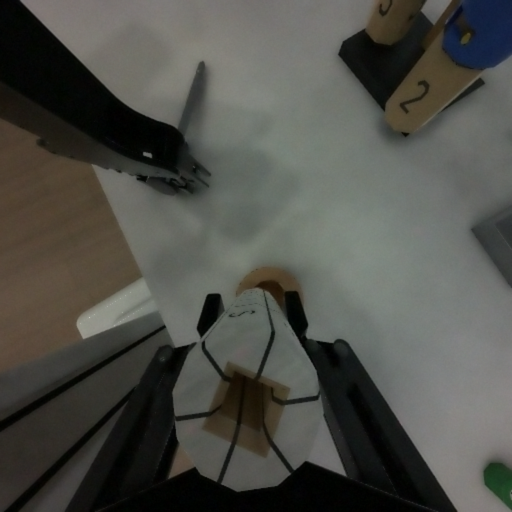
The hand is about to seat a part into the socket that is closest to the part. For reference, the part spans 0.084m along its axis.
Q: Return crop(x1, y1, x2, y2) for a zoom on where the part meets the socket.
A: crop(160, 230, 390, 460)
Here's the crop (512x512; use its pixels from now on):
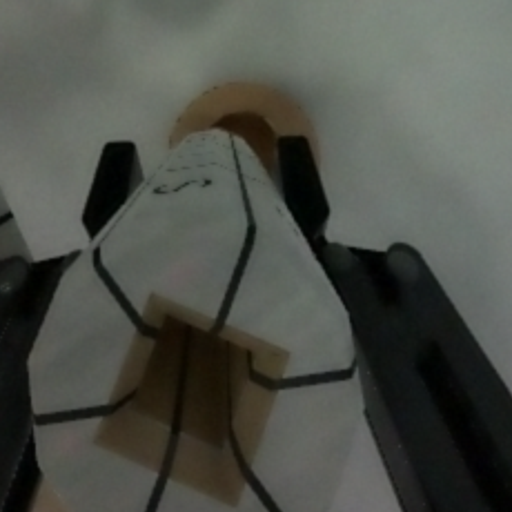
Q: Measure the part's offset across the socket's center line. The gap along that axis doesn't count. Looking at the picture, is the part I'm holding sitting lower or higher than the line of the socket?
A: lower
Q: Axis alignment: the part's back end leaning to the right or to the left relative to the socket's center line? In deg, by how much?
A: Left, 1°
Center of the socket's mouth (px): (243, 158)
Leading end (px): (212, 174)
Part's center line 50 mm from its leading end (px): (206, 238)
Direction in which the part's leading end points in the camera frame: [0.02, 0.09, 1.00]
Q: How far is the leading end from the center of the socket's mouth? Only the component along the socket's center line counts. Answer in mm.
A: Can't tell exactly from nearly end-on: about 11 to 25 mm. A look from the side would help.
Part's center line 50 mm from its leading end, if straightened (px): (211, 237)
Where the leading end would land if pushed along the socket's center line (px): (212, 165)
